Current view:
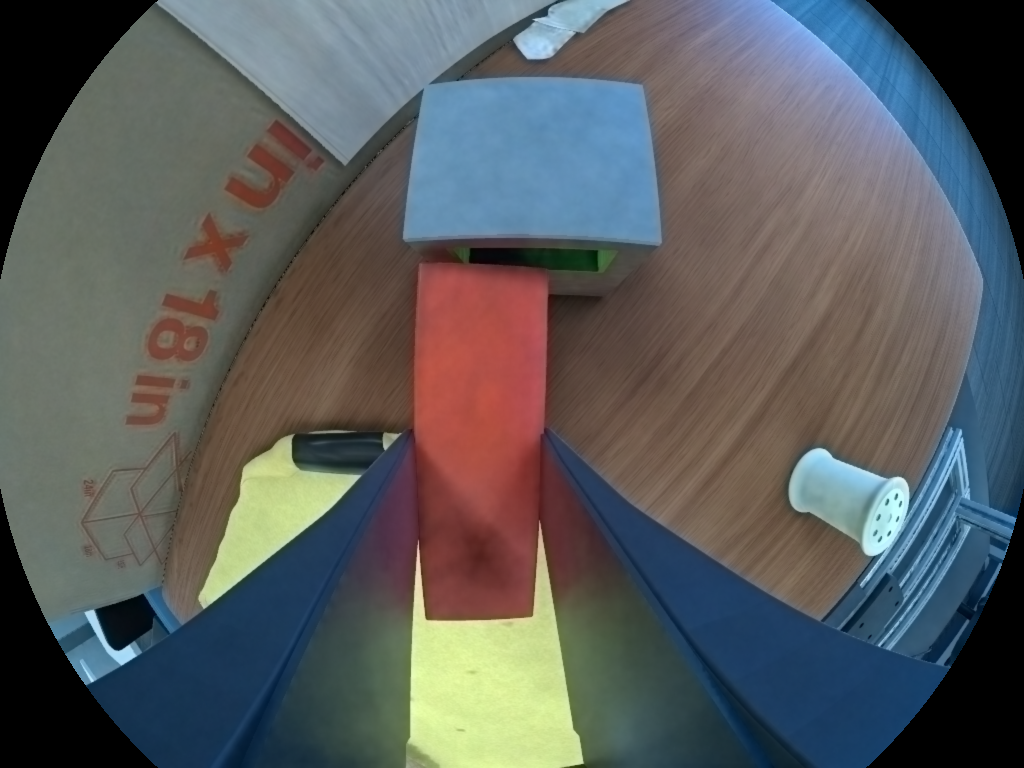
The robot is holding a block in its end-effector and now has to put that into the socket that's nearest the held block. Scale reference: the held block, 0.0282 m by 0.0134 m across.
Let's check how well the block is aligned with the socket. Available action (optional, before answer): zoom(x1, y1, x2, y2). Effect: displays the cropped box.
zoom(160, 60, 770, 670)
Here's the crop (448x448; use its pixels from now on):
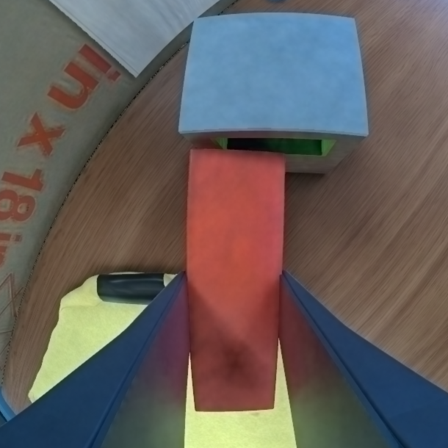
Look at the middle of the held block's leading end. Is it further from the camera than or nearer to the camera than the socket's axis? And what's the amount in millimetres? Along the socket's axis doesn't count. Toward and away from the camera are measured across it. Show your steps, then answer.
Leading end at (237,155), socket at (273,146)
Gap along the axis ≈ 2.8 mm
Pushed straight in, it lands at (237,146)
Its miss has a component of 0.9 px further from the camera
Scale that way ≈ 0.85 px/mm
Offset = 0.9 / 0.85 = 1.1 mm
=> 1.1 mm further
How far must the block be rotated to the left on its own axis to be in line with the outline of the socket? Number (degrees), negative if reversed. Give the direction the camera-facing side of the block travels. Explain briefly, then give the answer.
Across its leading end, its midline runs from (192,153) to (280,157)
Matched to the socket, that would run from (194,156) to (281,155)
So it's rolled about 13° to the right
=> 13
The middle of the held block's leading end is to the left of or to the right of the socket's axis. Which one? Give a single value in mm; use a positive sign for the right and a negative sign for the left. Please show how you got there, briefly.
Leading end at (237,155), socket at (273,146)
Gap along the axis ≈ 2.8 mm
Pushed straight in, it lands at (237,146)
Its miss has a component of 36.3 px to the left
Scale that way ≈ 3.19 px/mm
Offset = 36.3 / 3.19 = 11.4 mm
=> -11.4
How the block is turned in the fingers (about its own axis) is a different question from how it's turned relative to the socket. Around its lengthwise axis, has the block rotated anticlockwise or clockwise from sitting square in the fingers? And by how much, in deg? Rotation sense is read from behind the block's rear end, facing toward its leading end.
2° clockwise
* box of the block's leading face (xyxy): [190, 148, 285, 162]
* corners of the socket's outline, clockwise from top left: (214,138), (331,140), (321,155), (227,153)
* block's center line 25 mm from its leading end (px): (234,234)
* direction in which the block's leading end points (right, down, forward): [0.03, -1.00, -0.06]
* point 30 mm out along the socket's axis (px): (271,242)
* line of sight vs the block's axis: 76°
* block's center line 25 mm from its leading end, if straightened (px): (234,234)
